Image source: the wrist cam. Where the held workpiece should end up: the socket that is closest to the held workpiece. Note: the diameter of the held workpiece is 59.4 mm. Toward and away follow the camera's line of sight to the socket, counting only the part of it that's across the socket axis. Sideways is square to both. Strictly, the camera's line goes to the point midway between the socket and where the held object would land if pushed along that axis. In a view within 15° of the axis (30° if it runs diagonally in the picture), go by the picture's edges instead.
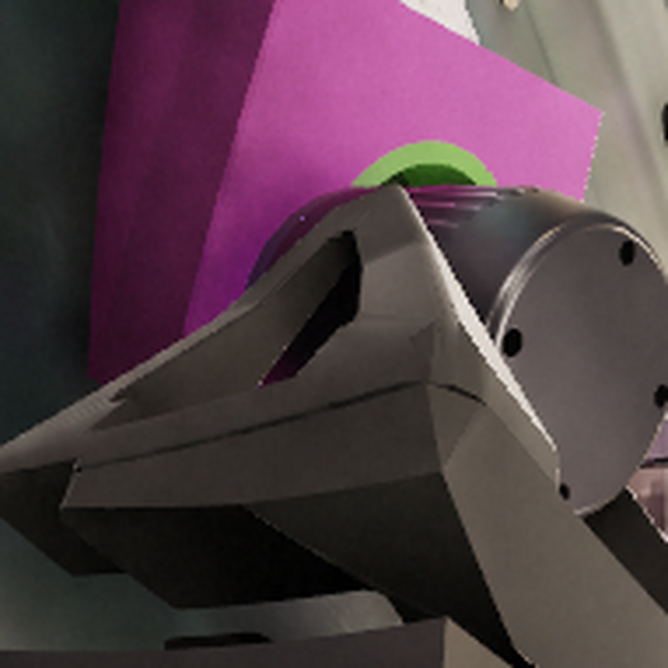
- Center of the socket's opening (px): (421, 284)
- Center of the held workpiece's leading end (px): (355, 319)
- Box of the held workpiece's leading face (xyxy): [235, 187, 455, 448]
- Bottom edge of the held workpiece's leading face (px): (318, 446)
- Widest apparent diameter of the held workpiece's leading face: 264 px
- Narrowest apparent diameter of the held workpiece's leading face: 218 px
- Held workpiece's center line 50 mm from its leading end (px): (529, 360)
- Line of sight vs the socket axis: 48 deg
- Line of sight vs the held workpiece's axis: 37 deg
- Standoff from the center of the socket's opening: 0.0093 m
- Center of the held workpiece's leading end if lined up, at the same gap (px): (449, 293)
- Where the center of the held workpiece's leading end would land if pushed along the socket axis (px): (327, 308)
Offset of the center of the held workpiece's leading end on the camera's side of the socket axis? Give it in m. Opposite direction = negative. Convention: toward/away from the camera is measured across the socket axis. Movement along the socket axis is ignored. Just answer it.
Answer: 0.0263
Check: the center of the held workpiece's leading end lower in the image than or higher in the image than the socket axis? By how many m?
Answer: Lower, 0.0126 m
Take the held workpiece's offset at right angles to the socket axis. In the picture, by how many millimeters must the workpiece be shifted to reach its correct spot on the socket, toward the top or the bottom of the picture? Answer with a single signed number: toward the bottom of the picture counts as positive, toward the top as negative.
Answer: -12.6 mm
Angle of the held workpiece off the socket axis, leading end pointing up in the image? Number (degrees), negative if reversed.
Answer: -4
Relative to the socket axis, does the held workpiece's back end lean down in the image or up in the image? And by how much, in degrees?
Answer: Up, 4 deg
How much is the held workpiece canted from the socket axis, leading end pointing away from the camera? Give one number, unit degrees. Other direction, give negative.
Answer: 8
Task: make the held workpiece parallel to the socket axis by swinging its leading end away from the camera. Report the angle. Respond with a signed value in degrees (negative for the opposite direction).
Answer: -8
